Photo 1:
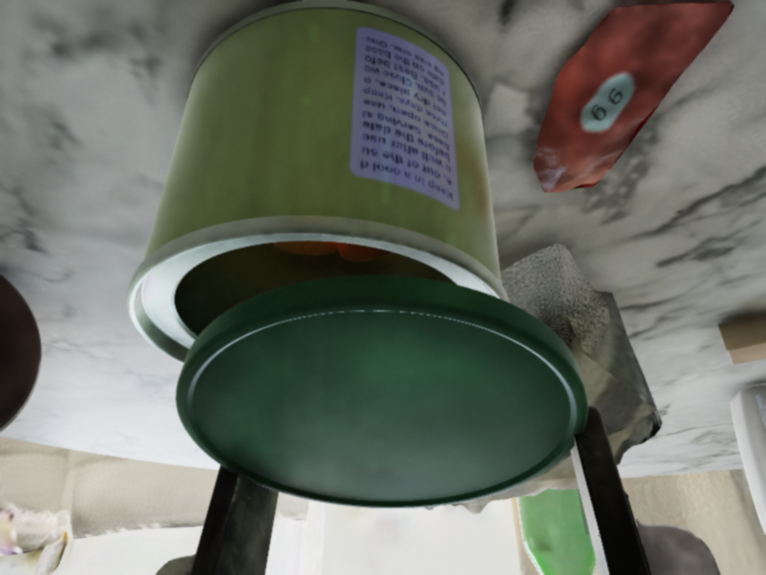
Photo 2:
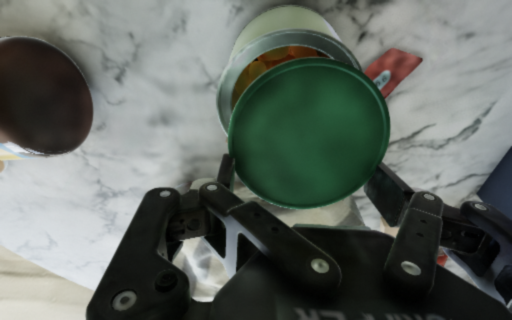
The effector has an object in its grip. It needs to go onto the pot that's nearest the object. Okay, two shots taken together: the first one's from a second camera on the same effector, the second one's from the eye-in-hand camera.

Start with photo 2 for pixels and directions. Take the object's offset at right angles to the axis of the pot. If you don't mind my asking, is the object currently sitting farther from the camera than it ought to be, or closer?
farther
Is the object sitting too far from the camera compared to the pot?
Yes
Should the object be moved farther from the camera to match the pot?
No
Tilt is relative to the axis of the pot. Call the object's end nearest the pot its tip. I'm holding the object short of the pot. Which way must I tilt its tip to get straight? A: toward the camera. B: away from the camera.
A
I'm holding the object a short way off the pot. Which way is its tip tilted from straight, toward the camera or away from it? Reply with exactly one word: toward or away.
away
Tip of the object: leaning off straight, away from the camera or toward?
Away
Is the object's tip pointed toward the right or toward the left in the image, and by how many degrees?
Toward the left, 7°
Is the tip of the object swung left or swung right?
It's swung left.
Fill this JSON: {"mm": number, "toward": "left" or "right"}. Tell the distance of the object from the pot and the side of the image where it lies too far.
{"mm": 7.7, "toward": "right"}
